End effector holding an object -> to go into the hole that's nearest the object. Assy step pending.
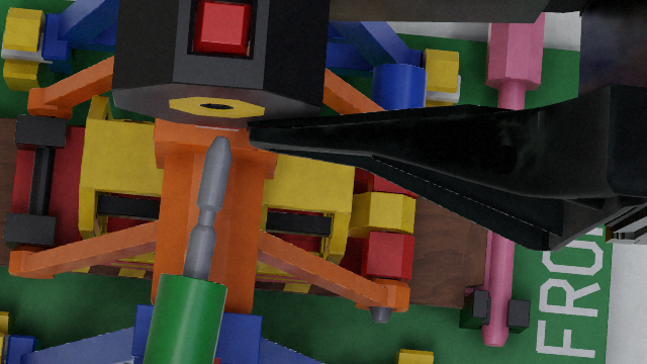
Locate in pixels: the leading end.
(222, 137)
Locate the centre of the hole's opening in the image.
(216, 107)
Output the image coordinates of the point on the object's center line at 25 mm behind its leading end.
(201, 244)
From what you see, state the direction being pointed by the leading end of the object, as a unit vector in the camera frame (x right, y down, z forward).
[0.18, -0.97, 0.14]
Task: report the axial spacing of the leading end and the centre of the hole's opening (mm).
8.2
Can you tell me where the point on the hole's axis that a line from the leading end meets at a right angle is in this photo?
(214, 142)
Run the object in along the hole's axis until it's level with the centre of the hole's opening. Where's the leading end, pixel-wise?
(225, 101)
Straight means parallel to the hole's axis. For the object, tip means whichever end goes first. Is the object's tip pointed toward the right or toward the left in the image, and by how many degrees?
Toward the right, 7°
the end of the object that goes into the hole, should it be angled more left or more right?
left
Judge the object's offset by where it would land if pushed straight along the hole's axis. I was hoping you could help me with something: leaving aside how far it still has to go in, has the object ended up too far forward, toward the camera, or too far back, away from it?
forward
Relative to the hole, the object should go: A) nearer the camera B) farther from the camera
B
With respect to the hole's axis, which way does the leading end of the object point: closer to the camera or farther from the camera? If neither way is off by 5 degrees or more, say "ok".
ok
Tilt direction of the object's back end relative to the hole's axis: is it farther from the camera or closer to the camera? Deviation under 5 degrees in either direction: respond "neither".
neither
